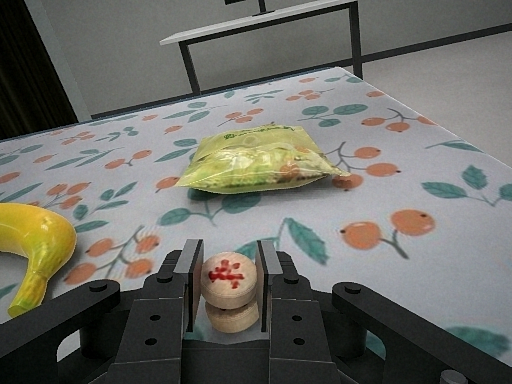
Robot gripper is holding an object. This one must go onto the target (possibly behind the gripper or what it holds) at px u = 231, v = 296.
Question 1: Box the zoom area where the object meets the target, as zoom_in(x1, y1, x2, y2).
zoom_in(190, 230, 290, 330)
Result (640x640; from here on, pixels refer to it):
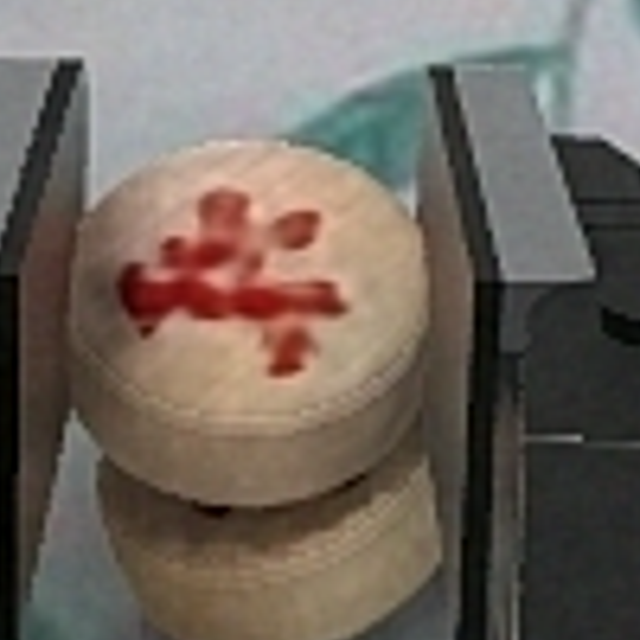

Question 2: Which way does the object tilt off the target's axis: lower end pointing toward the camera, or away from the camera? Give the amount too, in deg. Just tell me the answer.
Away, 11.3 degrees

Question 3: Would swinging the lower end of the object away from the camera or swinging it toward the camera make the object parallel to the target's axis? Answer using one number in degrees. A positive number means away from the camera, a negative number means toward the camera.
-11.3

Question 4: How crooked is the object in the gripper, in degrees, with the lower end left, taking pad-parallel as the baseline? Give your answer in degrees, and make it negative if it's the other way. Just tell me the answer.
-0.2

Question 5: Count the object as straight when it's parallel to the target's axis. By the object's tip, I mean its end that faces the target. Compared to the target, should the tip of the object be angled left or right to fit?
Right.

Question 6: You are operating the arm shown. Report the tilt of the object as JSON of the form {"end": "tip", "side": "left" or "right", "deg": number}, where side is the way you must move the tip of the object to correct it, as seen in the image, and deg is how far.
{"end": "tip", "side": "right", "deg": 12.2}

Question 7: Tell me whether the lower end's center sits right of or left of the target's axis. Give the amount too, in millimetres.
Right, 0.2 mm

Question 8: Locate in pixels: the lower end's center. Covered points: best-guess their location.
(248, 363)

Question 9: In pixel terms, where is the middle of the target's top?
(265, 428)

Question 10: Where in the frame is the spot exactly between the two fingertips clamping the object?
(251, 237)

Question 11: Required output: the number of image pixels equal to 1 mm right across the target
14.7

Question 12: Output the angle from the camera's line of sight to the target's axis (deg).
47.9 degrees

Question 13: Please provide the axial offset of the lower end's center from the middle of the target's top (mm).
6.2 mm
